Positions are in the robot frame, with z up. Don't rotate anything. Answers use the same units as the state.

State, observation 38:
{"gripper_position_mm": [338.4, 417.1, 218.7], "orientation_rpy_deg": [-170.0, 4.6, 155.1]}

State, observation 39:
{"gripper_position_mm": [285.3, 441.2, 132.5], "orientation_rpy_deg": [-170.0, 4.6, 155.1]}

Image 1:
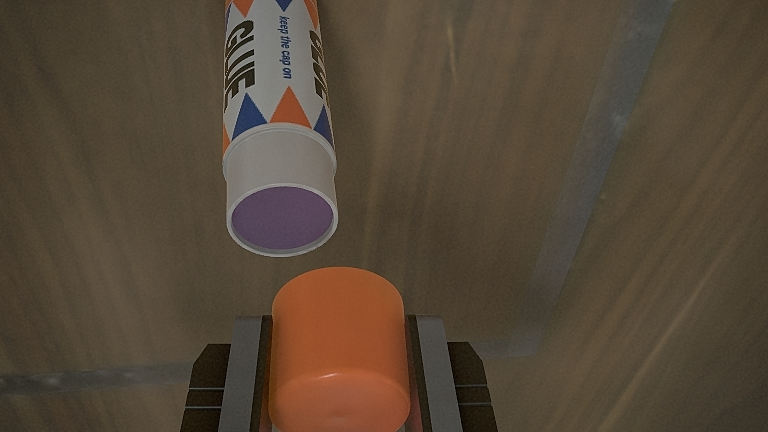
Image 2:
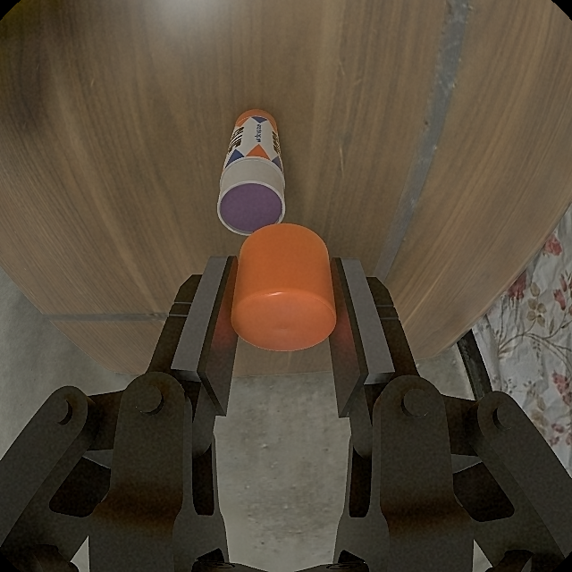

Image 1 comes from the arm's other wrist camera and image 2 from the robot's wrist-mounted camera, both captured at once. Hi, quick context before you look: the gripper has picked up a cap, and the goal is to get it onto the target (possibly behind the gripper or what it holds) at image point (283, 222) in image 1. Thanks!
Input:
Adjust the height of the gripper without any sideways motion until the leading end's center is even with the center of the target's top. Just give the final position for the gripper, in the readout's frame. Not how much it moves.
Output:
[285.3, 441.2, 109.5]

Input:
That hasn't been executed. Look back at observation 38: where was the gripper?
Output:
[338.4, 417.1, 218.7]

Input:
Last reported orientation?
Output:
[-170.0, 4.6, 155.1]

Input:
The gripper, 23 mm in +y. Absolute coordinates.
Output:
[285.3, 464.2, 132.5]
